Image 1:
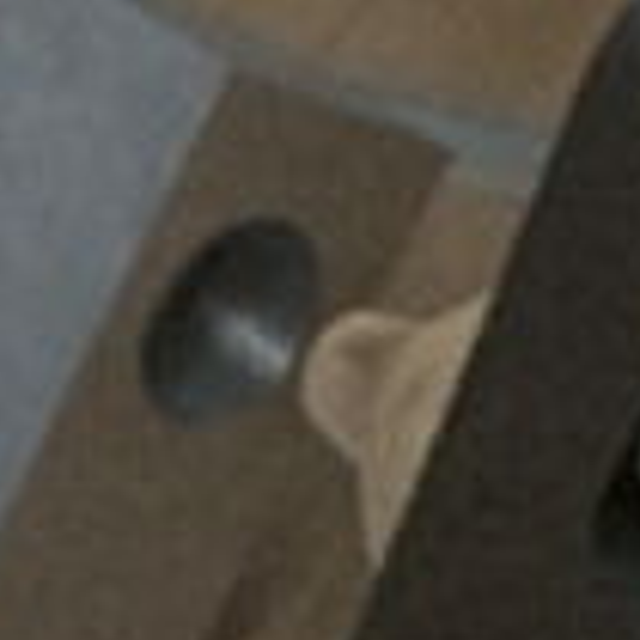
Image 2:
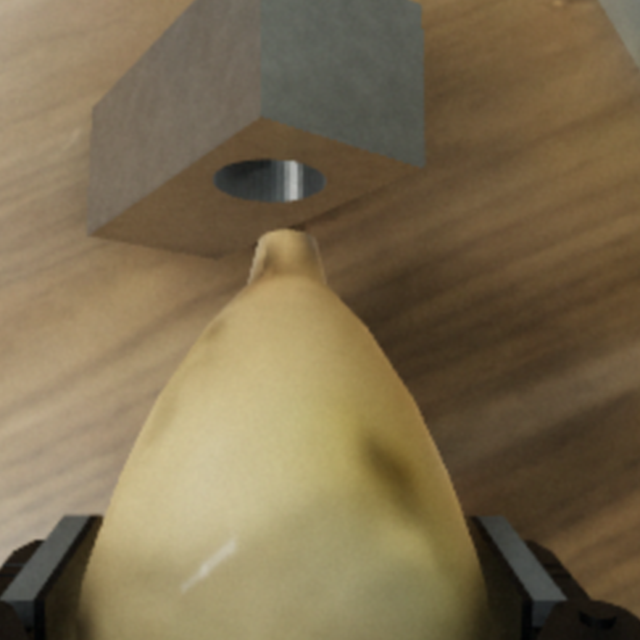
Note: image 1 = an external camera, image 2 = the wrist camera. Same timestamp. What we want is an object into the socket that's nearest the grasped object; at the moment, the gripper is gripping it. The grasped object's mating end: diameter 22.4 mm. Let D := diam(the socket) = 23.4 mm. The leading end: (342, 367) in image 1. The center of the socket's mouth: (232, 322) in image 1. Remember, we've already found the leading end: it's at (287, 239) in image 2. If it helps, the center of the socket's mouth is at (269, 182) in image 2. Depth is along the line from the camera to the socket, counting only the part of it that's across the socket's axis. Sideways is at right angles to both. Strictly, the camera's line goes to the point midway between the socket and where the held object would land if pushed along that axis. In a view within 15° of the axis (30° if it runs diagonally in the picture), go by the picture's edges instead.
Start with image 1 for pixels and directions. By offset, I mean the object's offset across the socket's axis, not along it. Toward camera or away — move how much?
2 mm toward the camera.
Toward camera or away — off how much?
2 mm away from the camera.
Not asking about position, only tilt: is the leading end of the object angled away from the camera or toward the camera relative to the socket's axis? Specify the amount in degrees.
away, 7°
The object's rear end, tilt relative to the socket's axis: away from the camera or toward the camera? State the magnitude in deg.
toward, 7°
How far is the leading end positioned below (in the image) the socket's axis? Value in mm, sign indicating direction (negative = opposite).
-3
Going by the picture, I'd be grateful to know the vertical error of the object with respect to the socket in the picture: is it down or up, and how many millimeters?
Up, 3 mm
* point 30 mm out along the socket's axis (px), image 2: (267, 325)
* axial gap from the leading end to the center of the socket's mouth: 12 mm
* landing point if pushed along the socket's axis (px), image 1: (262, 307)
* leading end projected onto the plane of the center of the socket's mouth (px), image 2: (288, 182)
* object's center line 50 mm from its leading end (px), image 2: (285, 485)
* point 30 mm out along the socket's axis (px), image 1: (442, 480)
